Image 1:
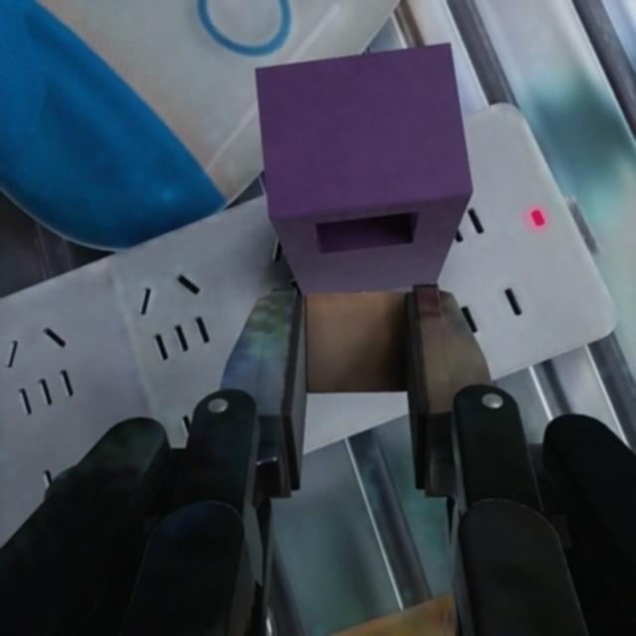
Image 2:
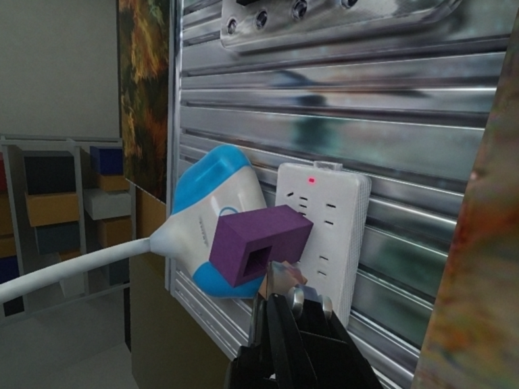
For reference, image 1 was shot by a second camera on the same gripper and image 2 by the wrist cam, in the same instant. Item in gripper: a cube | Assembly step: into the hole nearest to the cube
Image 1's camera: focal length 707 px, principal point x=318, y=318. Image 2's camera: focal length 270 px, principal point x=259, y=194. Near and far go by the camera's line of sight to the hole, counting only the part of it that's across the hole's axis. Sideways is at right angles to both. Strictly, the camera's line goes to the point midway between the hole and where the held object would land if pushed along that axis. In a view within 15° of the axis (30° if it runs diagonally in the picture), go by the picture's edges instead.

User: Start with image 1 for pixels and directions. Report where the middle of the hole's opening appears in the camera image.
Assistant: x=365, y=234
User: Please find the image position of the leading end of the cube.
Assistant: x=355, y=298
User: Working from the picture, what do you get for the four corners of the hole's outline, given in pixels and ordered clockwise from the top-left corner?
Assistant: x=311, y=224, x=419, y=211, x=412, y=242, x=318, y=253
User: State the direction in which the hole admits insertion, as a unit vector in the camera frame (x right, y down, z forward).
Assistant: [-0.10, -0.98, 0.19]
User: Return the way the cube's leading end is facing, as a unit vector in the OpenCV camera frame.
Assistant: [-0.01, -1.00, 0.09]
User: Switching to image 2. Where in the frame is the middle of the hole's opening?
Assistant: x=257, y=261
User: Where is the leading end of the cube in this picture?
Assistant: x=272, y=275
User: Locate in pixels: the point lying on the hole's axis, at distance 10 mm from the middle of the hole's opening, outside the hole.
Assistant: x=267, y=270
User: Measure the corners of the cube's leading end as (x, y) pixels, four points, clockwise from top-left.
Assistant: x=267, y=270, x=286, y=260, x=275, y=280, x=257, y=291
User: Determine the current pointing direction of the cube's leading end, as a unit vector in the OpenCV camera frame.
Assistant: [-0.68, -0.53, 0.51]
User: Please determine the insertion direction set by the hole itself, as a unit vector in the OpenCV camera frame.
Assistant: [-0.64, -0.46, 0.62]
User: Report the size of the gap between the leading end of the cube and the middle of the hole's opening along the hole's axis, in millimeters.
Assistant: 12.4
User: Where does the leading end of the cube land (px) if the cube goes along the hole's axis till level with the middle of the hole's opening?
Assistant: x=259, y=264
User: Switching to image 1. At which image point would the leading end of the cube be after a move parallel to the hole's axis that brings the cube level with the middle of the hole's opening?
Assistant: x=348, y=241
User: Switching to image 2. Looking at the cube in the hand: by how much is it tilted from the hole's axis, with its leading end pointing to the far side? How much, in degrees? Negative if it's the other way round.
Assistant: -8
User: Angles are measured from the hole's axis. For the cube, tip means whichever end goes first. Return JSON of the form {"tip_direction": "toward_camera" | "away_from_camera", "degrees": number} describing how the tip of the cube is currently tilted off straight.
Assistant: {"tip_direction": "toward_camera", "degrees": 8}
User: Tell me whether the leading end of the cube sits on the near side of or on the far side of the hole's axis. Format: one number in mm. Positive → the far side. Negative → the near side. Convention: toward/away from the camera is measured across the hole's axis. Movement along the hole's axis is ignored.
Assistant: 4.9
